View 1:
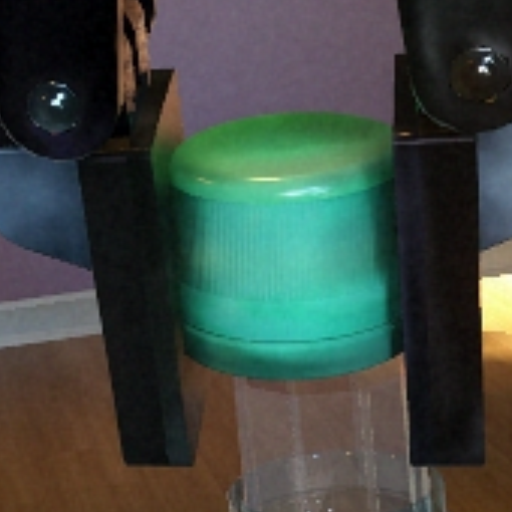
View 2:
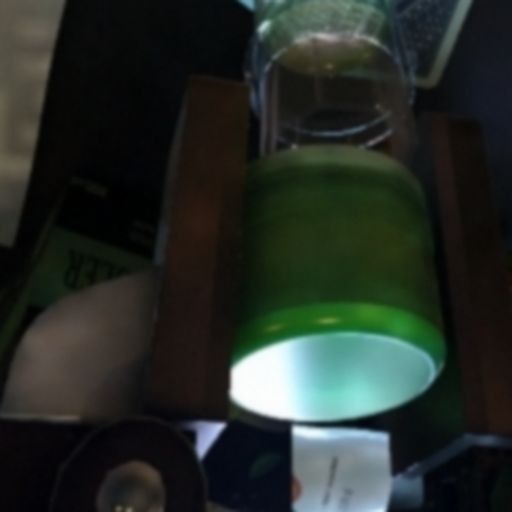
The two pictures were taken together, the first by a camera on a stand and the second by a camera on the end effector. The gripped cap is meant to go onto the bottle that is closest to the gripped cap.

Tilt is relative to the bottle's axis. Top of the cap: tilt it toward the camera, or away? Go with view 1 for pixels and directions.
Away
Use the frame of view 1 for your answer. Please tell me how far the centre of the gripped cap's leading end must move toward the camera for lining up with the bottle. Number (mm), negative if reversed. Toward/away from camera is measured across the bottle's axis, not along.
-3
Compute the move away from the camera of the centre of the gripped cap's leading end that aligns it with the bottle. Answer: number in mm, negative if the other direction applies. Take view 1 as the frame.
3
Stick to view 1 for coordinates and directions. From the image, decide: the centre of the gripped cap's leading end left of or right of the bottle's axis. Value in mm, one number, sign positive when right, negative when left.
-2
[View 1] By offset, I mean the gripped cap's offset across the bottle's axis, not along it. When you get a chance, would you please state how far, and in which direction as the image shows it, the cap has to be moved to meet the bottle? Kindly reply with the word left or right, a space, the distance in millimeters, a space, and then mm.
right 2 mm
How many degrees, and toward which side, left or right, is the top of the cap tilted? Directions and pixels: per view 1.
2 degrees, right
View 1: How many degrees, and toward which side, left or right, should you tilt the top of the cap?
2 degrees, left
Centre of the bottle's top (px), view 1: x=323, y=370
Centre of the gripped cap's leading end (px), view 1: x=297, y=329
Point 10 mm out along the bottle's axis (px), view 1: x=315, y=280
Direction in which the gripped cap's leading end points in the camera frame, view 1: [0.12, 0.92, 0.36]
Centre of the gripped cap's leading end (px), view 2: x=319, y=207
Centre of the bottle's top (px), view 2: x=339, y=160
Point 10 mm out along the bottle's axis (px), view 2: x=345, y=221
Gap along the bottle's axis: 6 mm
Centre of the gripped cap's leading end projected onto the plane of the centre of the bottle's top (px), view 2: x=317, y=174
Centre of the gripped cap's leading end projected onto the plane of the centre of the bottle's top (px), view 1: x=302, y=379
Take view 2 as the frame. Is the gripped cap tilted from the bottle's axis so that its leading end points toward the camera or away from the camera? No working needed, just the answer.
Toward
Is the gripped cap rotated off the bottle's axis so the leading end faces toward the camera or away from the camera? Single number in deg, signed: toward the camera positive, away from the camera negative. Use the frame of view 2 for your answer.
9
